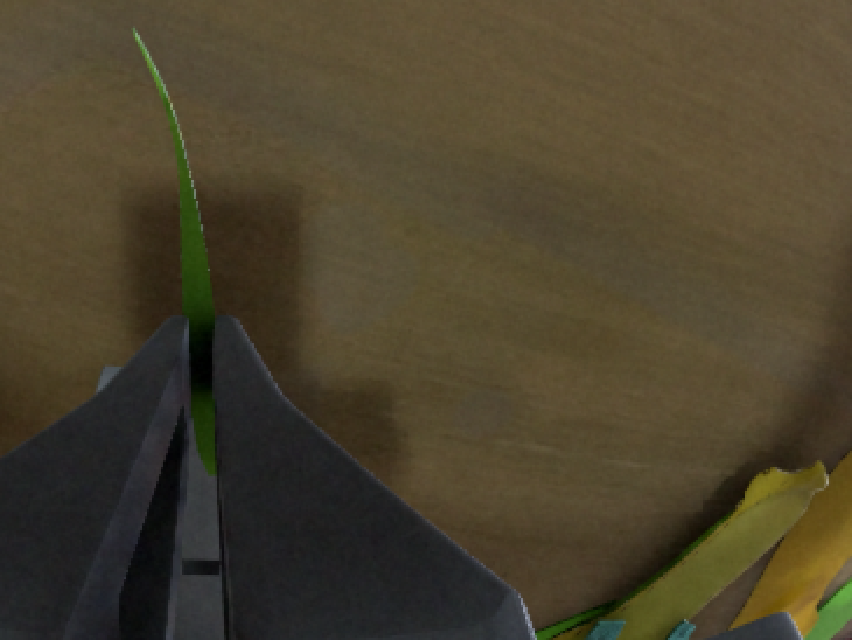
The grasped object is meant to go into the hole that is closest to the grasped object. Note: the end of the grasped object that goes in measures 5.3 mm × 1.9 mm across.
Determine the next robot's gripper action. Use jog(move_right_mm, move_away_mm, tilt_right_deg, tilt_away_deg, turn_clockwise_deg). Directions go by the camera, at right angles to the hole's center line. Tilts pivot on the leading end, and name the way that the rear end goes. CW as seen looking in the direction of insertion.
jog(-2.2, -5.1, 6, 5, 6)

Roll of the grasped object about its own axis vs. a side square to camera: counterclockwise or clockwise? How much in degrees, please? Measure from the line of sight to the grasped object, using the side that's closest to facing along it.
Unclear from this view: probably between 22° clockwise and 7° counterclockwise. A closer look or another angle would help.
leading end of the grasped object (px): (213, 471)
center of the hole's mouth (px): (200, 567)
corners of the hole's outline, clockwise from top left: (182, 558), (220, 560), (220, 575), (181, 574)
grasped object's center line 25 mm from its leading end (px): (201, 371)
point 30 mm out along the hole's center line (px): (201, 459)
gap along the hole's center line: 22 mm
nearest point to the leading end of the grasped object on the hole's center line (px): (201, 490)
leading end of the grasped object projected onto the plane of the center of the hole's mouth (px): (212, 549)
